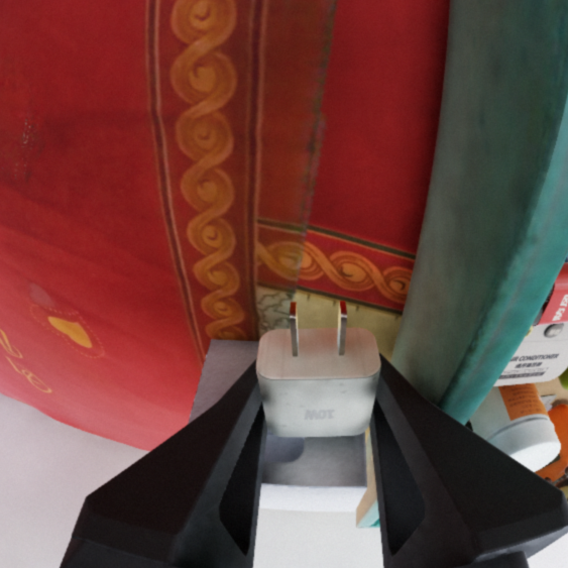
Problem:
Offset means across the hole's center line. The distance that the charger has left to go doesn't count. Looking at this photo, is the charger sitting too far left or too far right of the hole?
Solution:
It's sitting too far right.
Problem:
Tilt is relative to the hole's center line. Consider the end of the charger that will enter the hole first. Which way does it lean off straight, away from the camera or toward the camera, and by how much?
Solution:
Toward the camera, 9°
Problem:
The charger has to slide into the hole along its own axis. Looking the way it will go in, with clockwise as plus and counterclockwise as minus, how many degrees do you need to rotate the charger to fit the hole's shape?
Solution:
+3°
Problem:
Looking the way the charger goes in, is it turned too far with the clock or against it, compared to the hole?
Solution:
Against it
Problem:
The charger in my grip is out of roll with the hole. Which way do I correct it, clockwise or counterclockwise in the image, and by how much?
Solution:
Clockwise, by 3°.
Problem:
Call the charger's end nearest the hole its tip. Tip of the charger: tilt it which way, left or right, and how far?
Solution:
3° to the right
